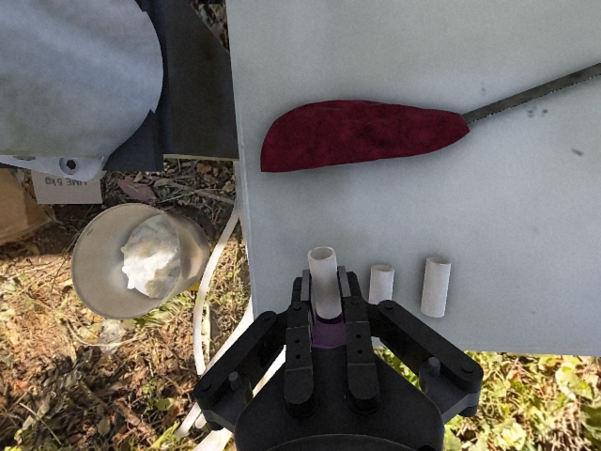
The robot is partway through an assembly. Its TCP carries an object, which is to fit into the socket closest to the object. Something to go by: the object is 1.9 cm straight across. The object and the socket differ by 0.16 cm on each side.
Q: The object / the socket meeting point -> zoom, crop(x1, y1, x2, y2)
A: crop(280, 240, 390, 350)
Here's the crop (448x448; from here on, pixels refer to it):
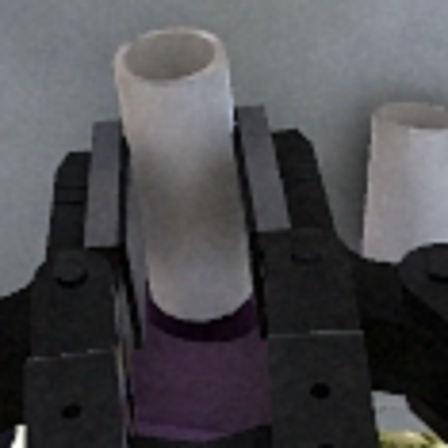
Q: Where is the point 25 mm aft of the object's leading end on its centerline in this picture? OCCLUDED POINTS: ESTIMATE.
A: [185, 175]
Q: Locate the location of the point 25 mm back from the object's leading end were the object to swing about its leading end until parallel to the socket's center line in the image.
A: [208, 159]
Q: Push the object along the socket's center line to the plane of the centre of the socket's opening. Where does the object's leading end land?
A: [199, 315]
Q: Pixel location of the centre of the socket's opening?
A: [201, 311]
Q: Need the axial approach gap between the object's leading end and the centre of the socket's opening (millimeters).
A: 6.5
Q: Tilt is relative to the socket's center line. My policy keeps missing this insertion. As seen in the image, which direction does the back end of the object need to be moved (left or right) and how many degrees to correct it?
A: Right, 9 degrees
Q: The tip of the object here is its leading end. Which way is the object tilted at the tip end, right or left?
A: Right
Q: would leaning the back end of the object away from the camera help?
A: yes
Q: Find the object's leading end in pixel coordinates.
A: [201, 284]
